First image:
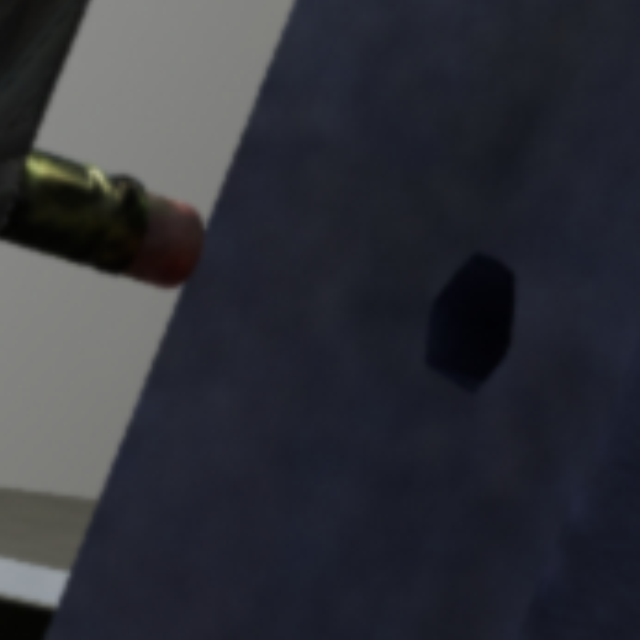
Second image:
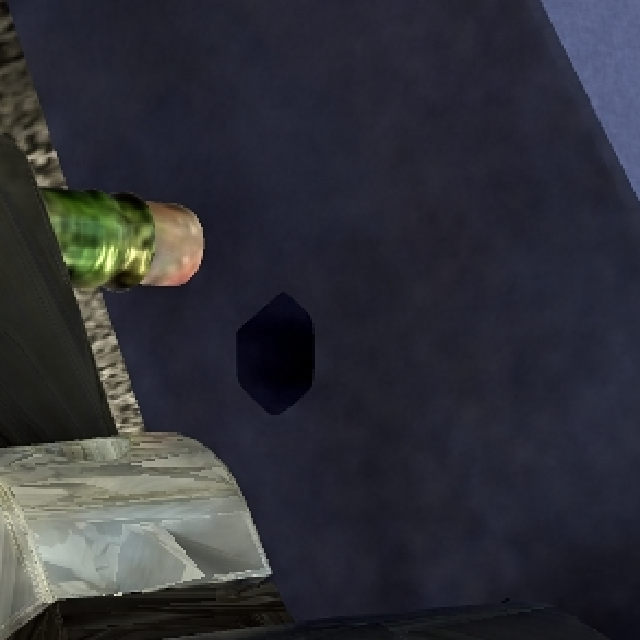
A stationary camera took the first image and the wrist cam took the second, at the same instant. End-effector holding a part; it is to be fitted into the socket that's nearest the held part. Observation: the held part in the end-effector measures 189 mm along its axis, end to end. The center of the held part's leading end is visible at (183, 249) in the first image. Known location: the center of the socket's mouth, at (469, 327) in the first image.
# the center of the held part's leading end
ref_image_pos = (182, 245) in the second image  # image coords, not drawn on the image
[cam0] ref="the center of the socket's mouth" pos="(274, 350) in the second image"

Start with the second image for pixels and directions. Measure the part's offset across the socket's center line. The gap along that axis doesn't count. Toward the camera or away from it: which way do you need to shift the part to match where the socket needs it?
Away
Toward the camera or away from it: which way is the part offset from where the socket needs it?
Toward
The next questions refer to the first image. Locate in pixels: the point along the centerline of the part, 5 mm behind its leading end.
(124, 230)
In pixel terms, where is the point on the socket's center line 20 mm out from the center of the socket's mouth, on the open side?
(238, 256)
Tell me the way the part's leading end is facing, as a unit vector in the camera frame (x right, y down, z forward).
[0.79, 0.20, 0.58]
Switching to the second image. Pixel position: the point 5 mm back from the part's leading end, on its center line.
(130, 241)
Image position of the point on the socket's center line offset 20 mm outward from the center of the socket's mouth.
(84, 345)
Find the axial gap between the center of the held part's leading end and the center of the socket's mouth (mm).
17 mm
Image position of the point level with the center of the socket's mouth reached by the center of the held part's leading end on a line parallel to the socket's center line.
(345, 257)
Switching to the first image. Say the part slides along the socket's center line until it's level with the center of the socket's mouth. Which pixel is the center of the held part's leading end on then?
(379, 309)
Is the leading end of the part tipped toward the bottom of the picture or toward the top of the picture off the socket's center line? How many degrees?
0°
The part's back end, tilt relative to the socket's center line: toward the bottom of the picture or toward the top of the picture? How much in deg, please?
0°
